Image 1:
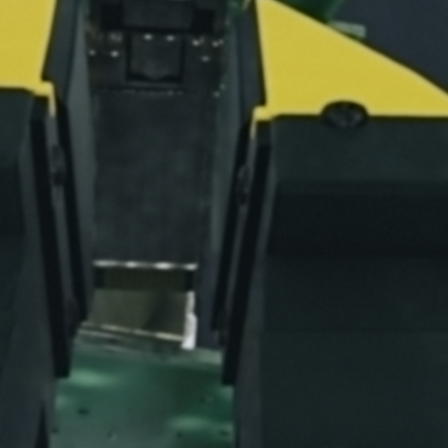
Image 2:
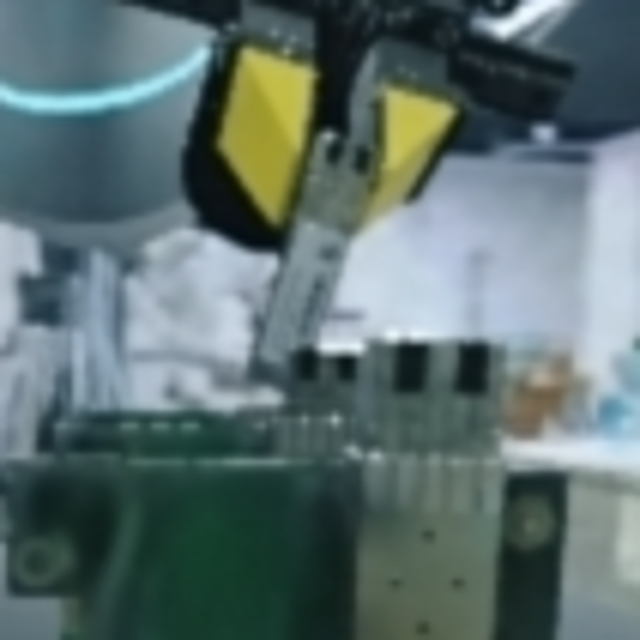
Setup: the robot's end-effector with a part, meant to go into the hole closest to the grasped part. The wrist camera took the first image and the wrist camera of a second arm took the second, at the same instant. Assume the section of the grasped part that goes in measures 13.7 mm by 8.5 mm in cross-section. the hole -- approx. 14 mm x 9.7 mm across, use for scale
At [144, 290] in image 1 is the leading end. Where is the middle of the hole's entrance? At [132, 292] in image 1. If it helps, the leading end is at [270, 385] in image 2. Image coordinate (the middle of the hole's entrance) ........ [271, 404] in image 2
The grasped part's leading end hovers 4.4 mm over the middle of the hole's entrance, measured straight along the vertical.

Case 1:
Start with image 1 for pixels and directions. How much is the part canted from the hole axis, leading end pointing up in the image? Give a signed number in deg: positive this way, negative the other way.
-14
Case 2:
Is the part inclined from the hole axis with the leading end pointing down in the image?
yes
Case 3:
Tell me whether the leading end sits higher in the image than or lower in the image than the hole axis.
lower
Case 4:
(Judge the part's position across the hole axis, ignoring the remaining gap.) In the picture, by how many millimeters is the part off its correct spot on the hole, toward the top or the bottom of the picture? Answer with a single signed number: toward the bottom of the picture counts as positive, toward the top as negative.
+1.5 mm
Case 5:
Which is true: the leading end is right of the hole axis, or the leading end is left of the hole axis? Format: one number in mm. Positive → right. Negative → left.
0.4
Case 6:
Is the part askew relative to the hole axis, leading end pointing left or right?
right
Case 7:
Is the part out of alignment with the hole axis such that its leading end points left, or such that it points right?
right
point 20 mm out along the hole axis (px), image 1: [178, 227]
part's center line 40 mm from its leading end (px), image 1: [155, 59]
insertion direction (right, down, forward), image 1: [-0.37, 0.48, 0.79]
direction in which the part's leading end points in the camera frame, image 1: [-0.12, 0.71, 0.70]
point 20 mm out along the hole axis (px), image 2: [275, 317]
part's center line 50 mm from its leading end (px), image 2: [340, 171]
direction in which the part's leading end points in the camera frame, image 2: [-0.27, 0.90, 0.35]
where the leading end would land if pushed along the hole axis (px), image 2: [269, 404]
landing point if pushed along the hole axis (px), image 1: [134, 304]
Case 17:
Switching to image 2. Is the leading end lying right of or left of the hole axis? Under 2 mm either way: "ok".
ok
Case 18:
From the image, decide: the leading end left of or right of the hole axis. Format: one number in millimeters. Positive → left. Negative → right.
0.5
